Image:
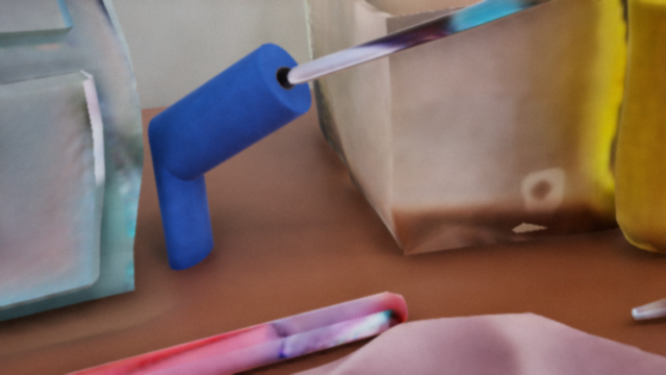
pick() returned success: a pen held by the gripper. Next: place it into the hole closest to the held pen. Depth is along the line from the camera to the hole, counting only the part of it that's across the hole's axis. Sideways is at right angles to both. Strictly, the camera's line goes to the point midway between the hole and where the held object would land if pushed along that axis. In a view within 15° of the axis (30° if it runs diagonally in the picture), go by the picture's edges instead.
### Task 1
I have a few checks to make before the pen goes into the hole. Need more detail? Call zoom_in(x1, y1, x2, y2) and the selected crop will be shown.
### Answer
zoom_in(210, 0, 380, 170)
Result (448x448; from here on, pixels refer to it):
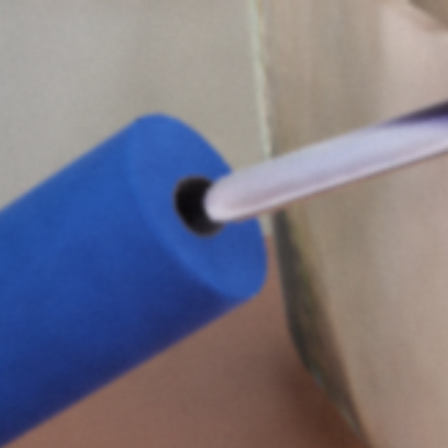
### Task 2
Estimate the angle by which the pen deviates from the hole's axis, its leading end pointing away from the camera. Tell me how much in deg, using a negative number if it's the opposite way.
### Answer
-5.1
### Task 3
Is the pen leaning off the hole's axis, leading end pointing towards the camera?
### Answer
Yes
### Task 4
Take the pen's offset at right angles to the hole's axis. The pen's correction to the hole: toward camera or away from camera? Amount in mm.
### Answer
Away from camera, 4.0 mm.
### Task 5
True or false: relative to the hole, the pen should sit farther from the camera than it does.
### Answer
True
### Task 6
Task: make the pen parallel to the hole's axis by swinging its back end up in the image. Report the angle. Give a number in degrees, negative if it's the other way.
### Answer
11.9
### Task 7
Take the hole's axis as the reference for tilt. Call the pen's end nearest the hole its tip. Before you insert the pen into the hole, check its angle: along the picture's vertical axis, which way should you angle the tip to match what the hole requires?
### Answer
Down
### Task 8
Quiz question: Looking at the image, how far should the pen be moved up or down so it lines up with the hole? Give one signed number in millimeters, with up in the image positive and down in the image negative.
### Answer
+0.6 mm
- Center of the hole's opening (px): (201, 205)
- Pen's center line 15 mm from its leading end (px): (359, 153)
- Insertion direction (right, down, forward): [-0.78, 0.42, 0.46]
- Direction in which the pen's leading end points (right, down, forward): [-0.90, 0.27, 0.35]
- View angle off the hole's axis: 63.3 deg
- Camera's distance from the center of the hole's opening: 23.0 cm
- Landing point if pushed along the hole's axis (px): (188, 221)
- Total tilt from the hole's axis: 12.9 deg
